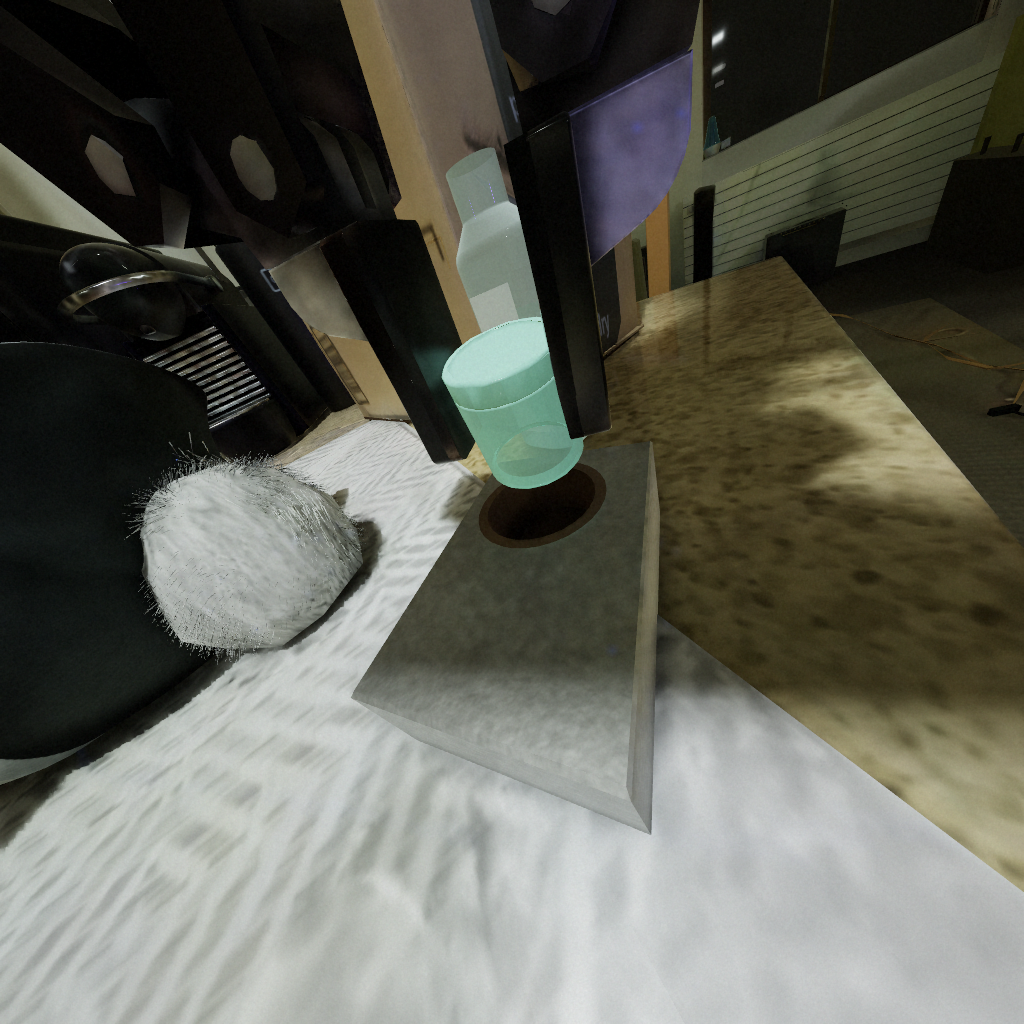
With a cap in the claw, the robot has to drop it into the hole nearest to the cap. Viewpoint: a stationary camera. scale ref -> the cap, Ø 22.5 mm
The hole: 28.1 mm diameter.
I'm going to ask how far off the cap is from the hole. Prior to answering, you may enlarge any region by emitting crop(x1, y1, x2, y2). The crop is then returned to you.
crop(380, 320, 720, 660)
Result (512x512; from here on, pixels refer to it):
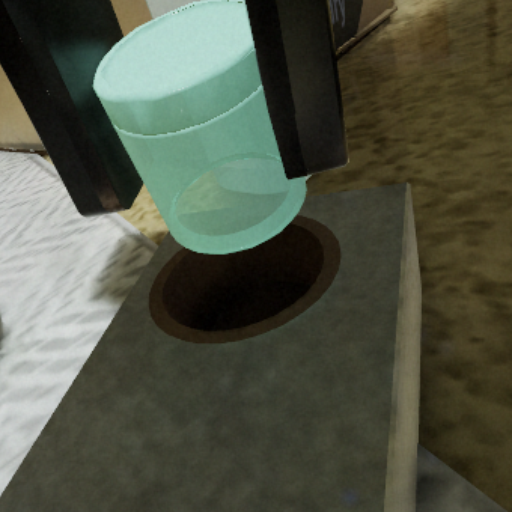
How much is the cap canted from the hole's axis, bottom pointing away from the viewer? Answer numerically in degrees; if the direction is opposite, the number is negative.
12
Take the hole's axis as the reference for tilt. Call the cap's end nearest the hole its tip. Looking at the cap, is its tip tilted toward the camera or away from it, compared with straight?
away
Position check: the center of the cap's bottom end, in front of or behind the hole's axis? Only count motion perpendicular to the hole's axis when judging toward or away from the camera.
Behind
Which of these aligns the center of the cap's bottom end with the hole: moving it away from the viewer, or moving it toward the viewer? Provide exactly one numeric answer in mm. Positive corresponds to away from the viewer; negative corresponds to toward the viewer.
-2.0
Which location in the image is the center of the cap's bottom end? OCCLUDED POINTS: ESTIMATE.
[234, 201]
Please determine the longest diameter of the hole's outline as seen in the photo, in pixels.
169
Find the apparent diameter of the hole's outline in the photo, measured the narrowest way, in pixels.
96
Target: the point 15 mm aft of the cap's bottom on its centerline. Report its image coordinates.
[204, 119]
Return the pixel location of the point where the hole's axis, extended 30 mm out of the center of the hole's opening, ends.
[171, 96]
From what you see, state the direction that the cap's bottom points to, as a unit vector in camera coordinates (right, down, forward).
[0.33, 0.60, 0.73]
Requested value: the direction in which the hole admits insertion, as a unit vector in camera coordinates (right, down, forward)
[0.35, 0.74, 0.57]
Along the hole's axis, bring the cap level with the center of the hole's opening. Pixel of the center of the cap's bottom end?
[254, 257]
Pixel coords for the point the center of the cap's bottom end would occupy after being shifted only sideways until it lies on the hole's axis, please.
[217, 214]
